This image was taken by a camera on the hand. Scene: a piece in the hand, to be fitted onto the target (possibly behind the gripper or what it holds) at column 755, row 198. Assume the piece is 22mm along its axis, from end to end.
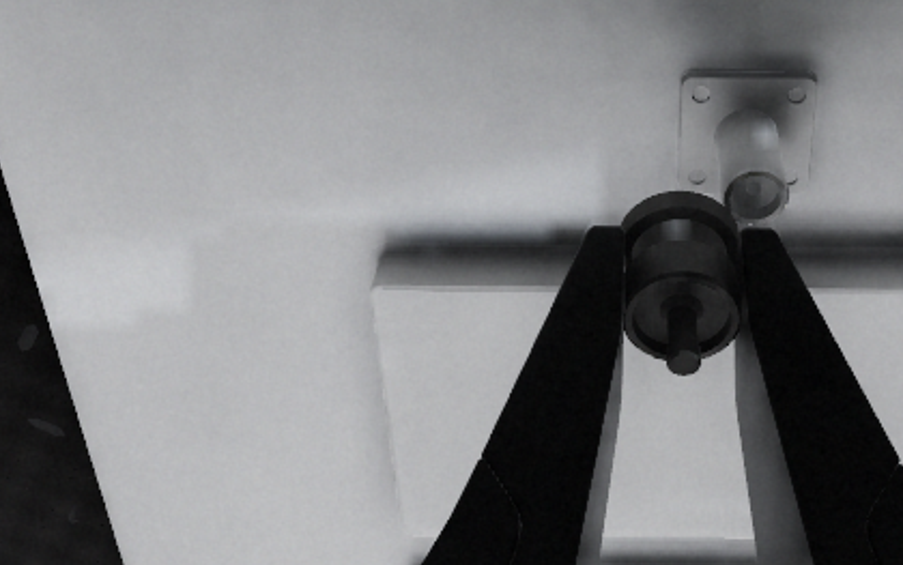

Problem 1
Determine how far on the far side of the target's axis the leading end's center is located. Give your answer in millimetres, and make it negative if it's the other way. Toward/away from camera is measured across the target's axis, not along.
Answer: 3

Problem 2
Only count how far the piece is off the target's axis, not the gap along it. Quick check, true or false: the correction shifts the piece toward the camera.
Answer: True

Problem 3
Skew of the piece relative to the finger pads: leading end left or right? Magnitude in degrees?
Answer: 0 deg

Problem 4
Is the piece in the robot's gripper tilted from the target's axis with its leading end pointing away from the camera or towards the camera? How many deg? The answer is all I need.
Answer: 4 deg towards

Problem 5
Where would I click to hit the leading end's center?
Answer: (678, 237)

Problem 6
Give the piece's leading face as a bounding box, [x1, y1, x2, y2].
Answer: [617, 188, 739, 283]

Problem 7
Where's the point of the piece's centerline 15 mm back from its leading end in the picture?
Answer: (681, 320)

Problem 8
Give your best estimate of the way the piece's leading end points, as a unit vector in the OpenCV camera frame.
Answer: [0.00, -0.60, 0.80]

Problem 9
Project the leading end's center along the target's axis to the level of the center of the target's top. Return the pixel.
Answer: (677, 225)

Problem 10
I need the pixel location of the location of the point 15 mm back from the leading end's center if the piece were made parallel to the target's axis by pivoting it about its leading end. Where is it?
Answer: (682, 312)

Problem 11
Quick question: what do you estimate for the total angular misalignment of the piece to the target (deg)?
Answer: 4
